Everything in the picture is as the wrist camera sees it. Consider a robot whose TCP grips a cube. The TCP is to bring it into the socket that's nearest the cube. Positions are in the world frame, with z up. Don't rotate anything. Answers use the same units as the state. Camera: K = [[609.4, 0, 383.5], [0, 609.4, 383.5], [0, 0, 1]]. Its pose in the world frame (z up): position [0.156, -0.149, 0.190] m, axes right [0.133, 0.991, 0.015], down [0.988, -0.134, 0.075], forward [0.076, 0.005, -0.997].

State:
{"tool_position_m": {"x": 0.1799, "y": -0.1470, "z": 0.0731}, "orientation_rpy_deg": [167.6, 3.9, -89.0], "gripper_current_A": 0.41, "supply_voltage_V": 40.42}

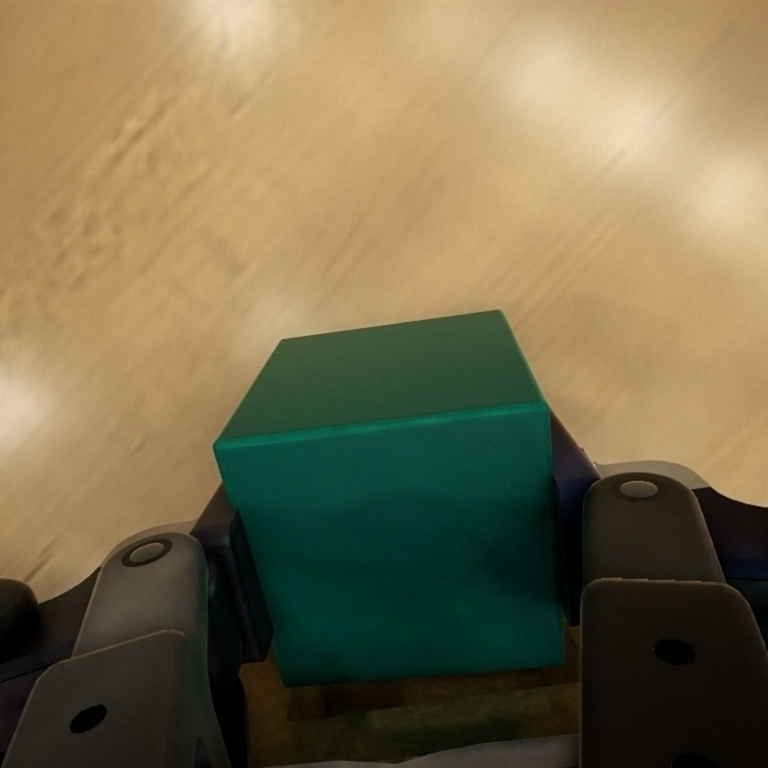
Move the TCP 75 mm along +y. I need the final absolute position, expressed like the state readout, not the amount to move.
{"x": 0.1799, "y": -0.0720, "z": 0.0731}

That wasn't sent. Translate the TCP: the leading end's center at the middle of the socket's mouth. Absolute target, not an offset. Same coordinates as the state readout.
{"x": 0.1837, "y": -0.1468, "z": 0.0745}
